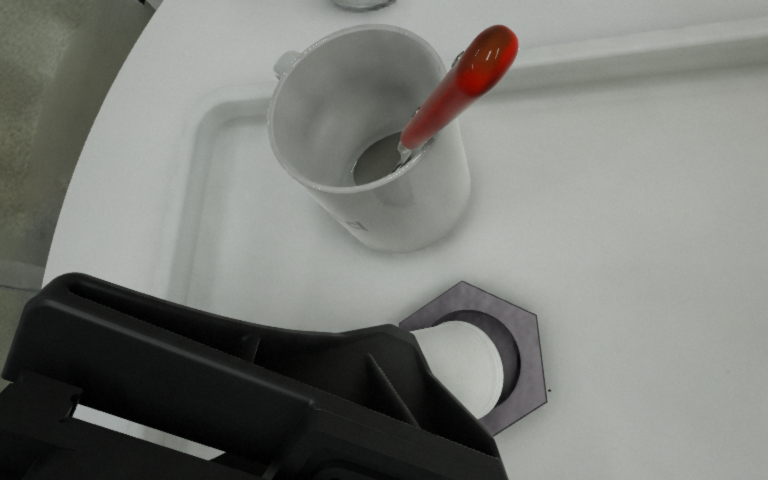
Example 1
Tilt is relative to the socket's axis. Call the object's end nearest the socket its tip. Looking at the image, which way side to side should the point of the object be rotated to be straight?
Left

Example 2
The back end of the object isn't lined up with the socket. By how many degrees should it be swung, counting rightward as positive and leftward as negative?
+24.8°

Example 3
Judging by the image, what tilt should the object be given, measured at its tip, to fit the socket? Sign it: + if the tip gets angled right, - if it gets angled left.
-24.8°

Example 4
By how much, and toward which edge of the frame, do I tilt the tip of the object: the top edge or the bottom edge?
6.0° toward the bottom edge

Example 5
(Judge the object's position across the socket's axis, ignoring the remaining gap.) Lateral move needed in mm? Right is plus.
3.0 mm

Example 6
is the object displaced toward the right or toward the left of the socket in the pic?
toward the left

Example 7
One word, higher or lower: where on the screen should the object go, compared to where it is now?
higher

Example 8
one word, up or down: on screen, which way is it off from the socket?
down

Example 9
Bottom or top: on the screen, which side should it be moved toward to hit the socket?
top
